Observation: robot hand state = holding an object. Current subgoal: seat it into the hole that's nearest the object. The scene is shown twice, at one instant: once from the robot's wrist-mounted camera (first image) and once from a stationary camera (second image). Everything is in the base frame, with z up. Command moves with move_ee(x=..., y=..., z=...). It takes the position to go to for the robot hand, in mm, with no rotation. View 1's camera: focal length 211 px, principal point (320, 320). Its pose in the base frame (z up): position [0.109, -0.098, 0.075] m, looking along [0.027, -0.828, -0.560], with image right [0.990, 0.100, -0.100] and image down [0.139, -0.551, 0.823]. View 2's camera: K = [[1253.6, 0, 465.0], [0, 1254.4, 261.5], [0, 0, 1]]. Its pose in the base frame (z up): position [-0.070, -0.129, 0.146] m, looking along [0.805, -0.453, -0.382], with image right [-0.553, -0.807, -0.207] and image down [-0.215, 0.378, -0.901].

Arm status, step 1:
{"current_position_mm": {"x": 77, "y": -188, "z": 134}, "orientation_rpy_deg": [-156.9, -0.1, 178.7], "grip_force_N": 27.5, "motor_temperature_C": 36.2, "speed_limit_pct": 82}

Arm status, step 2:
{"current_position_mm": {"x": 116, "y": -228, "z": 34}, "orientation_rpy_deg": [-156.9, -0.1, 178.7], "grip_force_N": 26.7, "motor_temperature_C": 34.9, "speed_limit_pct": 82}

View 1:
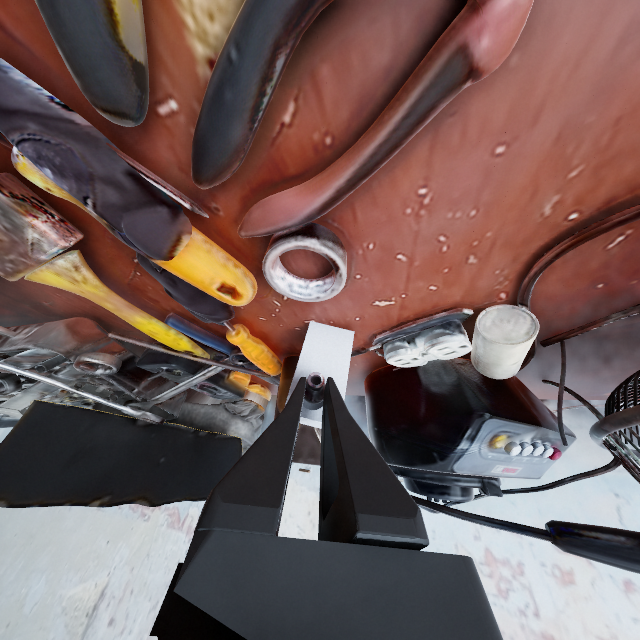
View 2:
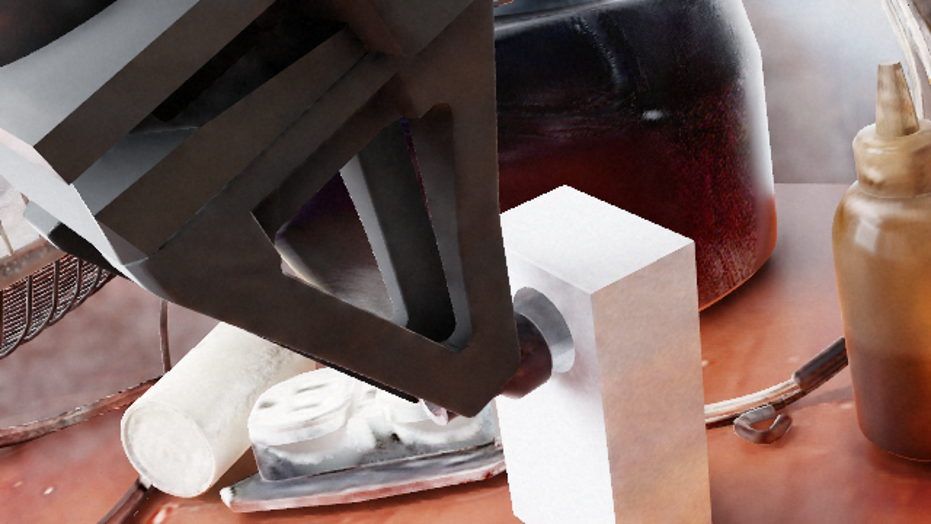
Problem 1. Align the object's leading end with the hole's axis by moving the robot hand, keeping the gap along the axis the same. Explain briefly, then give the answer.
Now at {"x": 116, "y": -228, "z": 34}
Move by {"x": 0, "y": 0, "z": 2}
x: 116 + 0 = 116
y: -228 + 0 = -228
z: 34 + 2 = 36
So: move_ee(x=116, y=-228, z=36)

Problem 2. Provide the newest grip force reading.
26.7 N

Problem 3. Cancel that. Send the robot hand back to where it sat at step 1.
move_ee(x=77, y=-188, z=134)
